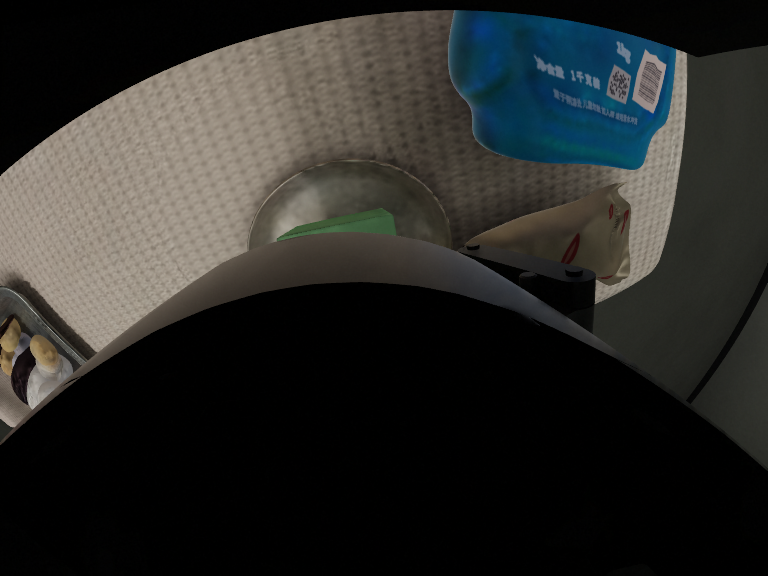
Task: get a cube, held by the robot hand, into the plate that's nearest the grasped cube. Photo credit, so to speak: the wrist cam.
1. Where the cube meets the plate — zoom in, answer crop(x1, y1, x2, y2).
crop(170, 60, 540, 430)
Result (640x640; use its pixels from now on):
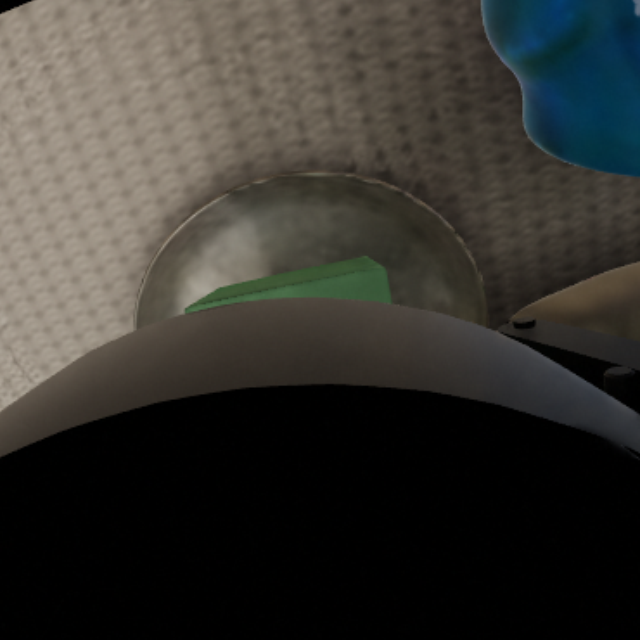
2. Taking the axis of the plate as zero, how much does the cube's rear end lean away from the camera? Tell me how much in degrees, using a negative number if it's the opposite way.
-20
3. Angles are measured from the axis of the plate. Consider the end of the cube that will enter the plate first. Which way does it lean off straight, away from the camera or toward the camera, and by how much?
Away from the camera, 20°
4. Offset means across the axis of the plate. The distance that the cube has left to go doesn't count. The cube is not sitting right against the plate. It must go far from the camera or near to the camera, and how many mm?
Far from the camera, by 18.8 mm.
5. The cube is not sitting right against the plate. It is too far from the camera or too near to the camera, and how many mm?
Too near to the camera, by 18.8 mm.
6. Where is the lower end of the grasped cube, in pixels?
(306, 344)
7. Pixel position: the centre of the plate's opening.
(313, 349)
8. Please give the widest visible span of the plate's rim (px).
346 px
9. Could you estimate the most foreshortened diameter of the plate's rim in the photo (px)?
296 px
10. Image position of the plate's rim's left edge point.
(141, 365)
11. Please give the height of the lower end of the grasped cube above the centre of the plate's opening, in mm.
25.3 mm
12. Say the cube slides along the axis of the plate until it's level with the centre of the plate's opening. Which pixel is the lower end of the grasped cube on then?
(304, 307)
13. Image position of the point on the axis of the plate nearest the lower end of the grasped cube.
(316, 388)
